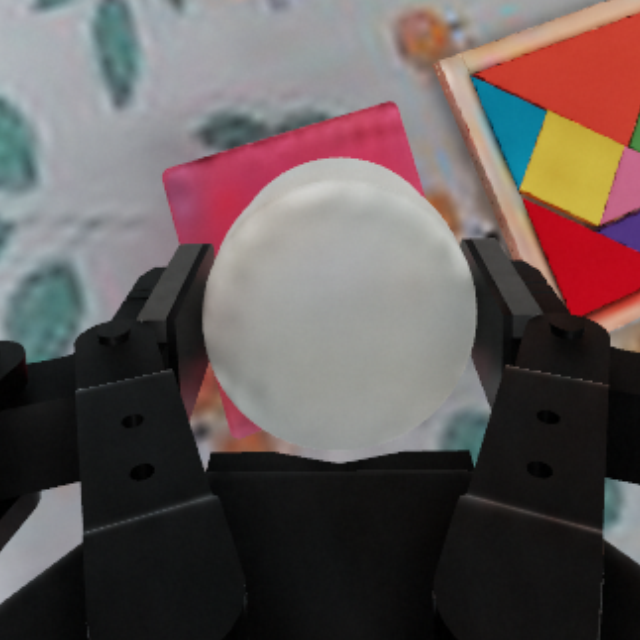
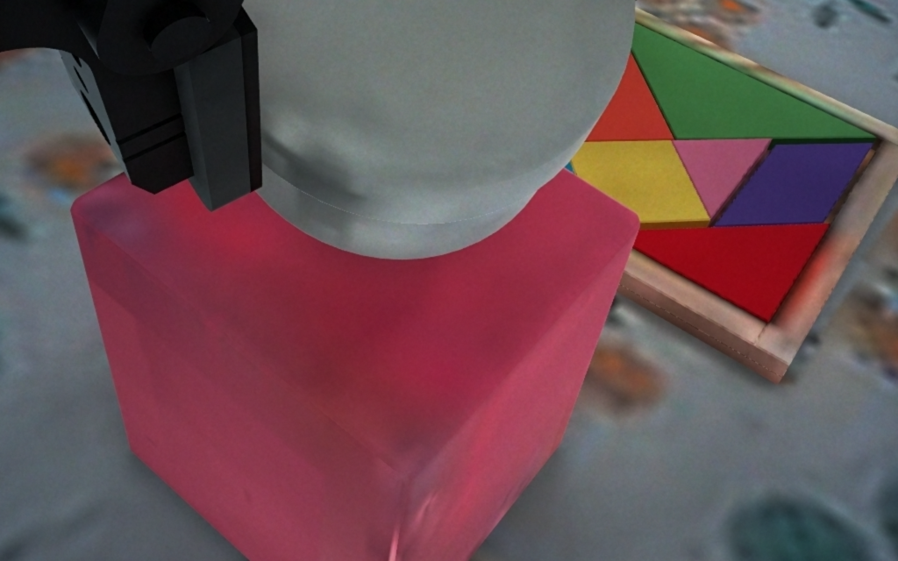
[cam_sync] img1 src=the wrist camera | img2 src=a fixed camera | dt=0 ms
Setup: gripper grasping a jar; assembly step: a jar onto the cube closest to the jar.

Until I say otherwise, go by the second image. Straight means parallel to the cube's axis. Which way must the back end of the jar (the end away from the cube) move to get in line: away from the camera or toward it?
Away from the camera
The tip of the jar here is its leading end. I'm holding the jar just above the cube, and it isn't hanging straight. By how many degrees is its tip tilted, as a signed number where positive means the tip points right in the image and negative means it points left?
-3°
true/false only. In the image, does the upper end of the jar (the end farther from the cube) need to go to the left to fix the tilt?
true
